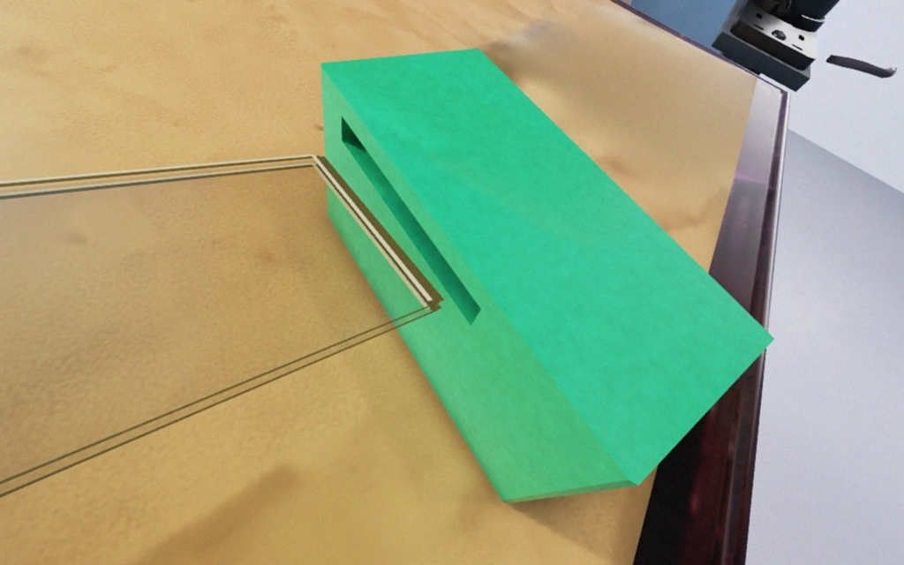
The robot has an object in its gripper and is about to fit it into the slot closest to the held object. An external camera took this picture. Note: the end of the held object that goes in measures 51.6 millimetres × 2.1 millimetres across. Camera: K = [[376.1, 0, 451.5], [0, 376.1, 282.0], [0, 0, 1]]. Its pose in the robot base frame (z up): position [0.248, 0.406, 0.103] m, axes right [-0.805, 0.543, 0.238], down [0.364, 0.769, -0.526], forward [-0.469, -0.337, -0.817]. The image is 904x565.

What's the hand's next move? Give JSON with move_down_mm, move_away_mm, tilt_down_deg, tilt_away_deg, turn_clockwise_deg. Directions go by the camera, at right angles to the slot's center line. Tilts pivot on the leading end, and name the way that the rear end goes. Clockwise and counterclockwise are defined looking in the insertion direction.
{"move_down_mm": 0.0, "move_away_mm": -0.2, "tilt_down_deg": 5, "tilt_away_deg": 6, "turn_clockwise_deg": 11}

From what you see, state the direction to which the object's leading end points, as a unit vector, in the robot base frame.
[-0.99, 0.00, -0.14]

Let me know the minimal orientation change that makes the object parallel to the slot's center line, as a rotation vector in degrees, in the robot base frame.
[0, 8, 0]

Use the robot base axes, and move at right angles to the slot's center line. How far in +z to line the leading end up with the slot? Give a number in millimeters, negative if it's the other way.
0.2
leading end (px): [376, 219]
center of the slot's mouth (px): [400, 211]
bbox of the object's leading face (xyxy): [323, 155, 449, 305]
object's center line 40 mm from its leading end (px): [132, 272]
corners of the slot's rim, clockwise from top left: [341, 115], [481, 309], [470, 325], [341, 140]
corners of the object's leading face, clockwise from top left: [323, 155], [449, 297], [447, 305], [323, 163]
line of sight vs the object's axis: 63.0°
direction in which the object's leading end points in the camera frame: [0.77, -0.28, 0.58]
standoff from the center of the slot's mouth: 5.7 mm
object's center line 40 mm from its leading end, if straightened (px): [145, 292]
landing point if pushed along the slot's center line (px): [400, 212]
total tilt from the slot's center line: 7.9°
